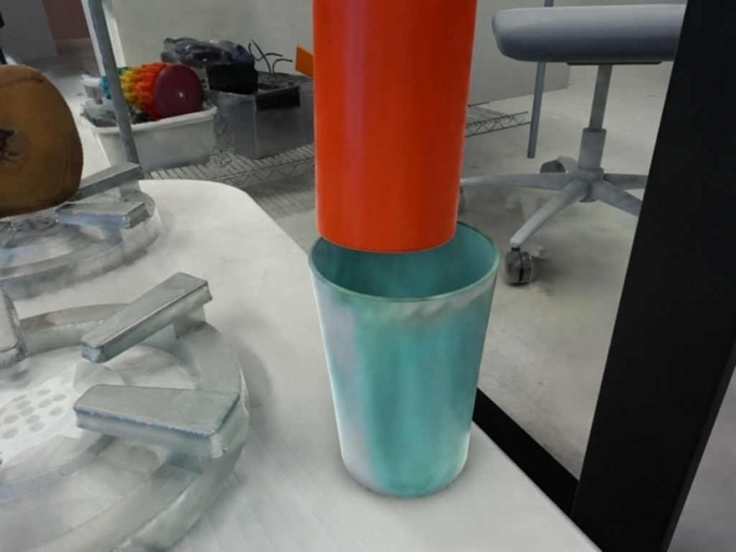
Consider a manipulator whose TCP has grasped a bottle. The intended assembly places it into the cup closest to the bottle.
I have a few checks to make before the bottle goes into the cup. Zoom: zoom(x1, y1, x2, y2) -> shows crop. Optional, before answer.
zoom(160, 0, 610, 450)
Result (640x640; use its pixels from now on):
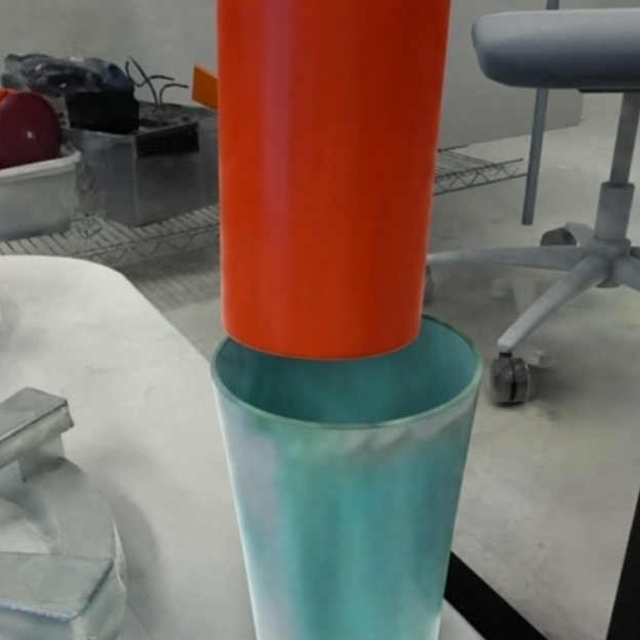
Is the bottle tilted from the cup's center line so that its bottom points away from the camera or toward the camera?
toward
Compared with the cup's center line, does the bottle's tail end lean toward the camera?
no
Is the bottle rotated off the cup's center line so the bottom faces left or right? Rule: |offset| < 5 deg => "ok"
ok
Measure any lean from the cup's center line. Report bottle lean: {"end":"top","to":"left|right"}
{"end":"top","to":"right"}
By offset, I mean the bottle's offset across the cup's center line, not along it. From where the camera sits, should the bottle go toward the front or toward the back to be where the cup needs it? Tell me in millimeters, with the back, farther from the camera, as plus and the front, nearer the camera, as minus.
-1.8 mm
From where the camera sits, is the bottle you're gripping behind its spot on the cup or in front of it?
Behind
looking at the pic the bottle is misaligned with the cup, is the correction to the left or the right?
to the right
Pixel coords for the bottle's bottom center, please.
(320, 327)
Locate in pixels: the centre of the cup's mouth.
(345, 355)
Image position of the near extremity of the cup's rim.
(348, 423)
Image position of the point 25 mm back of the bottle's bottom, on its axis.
(326, 179)
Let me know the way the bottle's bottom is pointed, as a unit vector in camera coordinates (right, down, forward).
[-0.02, 0.92, 0.39]
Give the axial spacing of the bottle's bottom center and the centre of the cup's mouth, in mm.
4.6
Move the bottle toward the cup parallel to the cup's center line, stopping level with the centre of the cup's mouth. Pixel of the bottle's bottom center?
(320, 351)
